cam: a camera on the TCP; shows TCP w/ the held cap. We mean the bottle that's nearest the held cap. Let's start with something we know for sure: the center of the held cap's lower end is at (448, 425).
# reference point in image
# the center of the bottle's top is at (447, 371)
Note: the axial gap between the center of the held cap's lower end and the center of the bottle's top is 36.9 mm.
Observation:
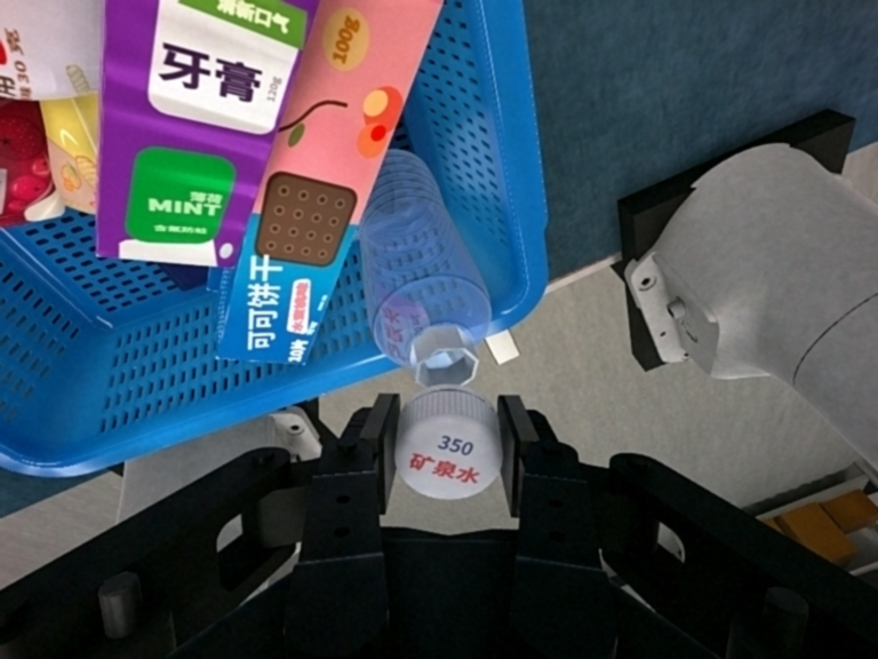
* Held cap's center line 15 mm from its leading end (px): (448, 457)
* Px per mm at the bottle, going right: 2.4
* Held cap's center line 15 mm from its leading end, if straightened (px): (459, 465)
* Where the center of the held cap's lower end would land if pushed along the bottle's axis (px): (427, 349)
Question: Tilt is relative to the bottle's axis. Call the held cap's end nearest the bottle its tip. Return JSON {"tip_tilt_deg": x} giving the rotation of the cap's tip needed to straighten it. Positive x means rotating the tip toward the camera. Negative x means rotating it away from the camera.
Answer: {"tip_tilt_deg": 17}
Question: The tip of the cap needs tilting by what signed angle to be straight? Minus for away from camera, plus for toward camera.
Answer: +17°
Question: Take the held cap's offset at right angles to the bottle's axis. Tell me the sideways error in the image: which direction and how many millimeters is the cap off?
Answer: Left, 5.0 mm
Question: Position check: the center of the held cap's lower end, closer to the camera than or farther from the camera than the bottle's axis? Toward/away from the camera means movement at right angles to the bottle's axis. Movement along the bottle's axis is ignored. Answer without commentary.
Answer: Closer
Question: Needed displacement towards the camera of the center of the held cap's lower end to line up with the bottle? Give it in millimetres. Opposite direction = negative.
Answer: -15.3
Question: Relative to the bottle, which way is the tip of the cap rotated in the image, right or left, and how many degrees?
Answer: Right, 9 degrees
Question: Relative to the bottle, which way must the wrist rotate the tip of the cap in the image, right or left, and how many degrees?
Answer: Left, 9 degrees
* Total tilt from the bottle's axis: 20°
